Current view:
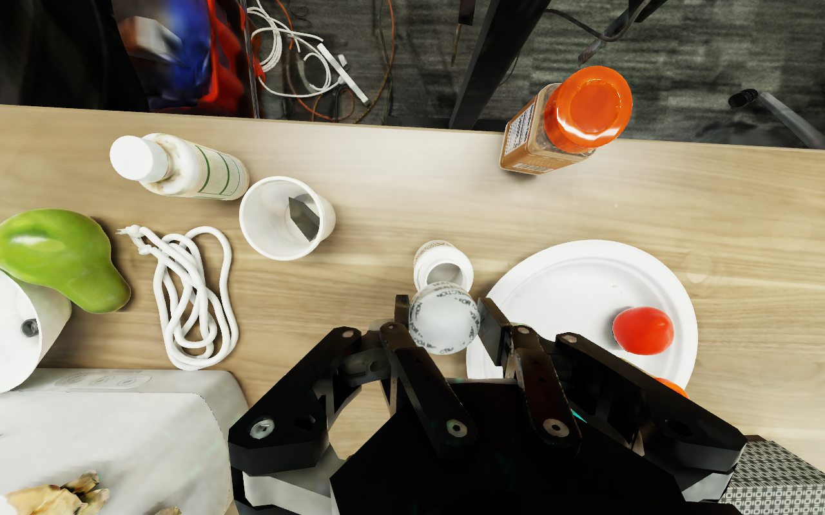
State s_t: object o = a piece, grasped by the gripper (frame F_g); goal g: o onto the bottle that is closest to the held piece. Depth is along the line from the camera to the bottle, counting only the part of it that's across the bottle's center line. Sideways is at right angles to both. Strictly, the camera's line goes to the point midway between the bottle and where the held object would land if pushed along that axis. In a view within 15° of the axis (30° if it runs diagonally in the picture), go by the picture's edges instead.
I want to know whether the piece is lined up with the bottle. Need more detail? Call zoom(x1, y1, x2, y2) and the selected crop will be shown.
zoom(380, 230, 530, 380)
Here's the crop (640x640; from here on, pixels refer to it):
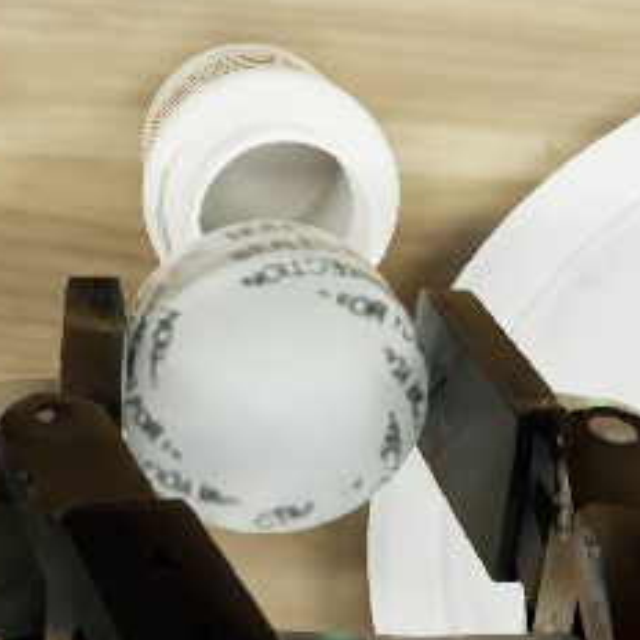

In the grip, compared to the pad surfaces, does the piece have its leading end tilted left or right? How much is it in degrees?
1° left

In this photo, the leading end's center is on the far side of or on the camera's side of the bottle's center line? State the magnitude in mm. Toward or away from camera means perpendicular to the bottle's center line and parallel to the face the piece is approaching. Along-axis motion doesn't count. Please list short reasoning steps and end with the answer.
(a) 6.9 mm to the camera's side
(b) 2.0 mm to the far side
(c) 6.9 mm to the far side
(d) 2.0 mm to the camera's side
Leading end at (259, 346), bottle at (284, 225)
Gap along the axis ≈ 30.9 mm
Pushed straight on, it lands at (241, 284)
Its miss has a component of 40.5 px away from the camera
Scale that way ≈ 5.91 px/mm
Offset = 40.5 / 5.91 = 6.9 mm
Answer: c

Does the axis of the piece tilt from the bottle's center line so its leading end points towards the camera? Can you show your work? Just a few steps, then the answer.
If it were straight, the piece would be seen about 20° from end-on
It's seen about 28° from end-on
Its tail end leans 28 - 20 = 8° away from the camera, so its leading end points towards the camera
Answer: yes
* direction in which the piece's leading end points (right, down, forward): [-0.07, -0.27, 0.96]
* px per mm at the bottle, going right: 6.1
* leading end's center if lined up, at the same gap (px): (309, 277)
